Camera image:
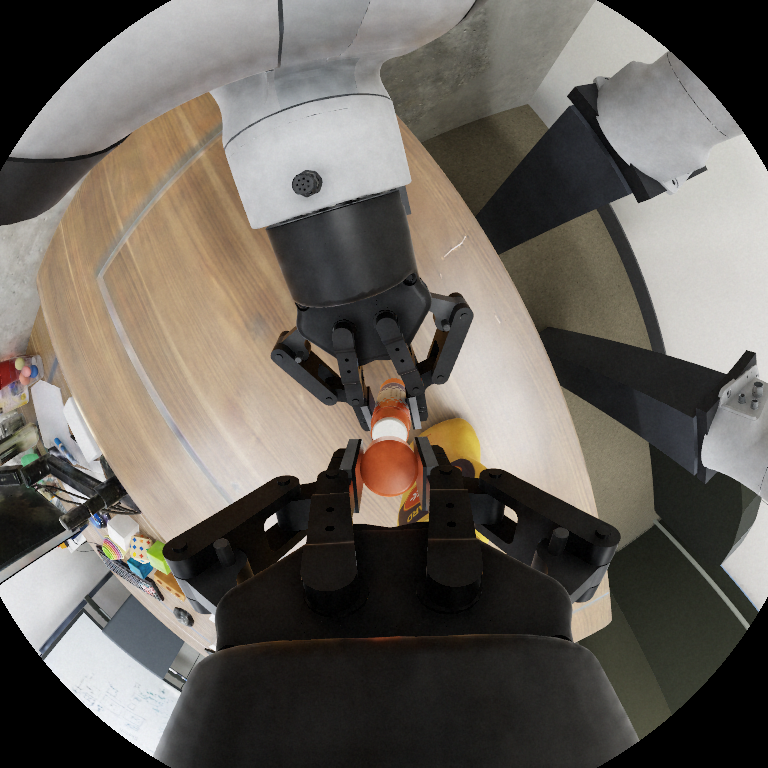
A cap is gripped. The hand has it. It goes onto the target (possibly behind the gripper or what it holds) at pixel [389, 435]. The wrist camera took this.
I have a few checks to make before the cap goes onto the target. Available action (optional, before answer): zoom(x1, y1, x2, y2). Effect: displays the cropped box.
zoom(320, 390, 450, 520)
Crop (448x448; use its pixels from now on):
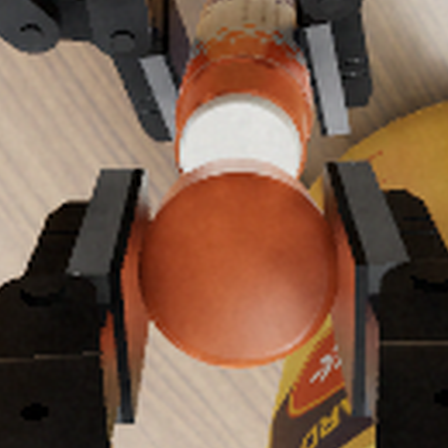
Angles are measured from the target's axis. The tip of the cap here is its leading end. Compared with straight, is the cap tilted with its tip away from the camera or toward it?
It's tilted with its tip away from the camera.
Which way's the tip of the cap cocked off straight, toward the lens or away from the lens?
Away
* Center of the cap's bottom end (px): (237, 243)
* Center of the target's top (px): (238, 155)
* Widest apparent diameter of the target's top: 122 px
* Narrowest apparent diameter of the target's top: 110 px
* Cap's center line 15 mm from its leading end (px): (238, 261)
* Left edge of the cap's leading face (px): (150, 233)
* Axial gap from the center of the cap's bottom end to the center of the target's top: 33 mm
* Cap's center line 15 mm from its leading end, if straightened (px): (231, 294)
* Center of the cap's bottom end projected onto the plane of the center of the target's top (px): (247, 156)
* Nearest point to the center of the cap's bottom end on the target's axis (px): (227, 243)
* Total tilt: 20°
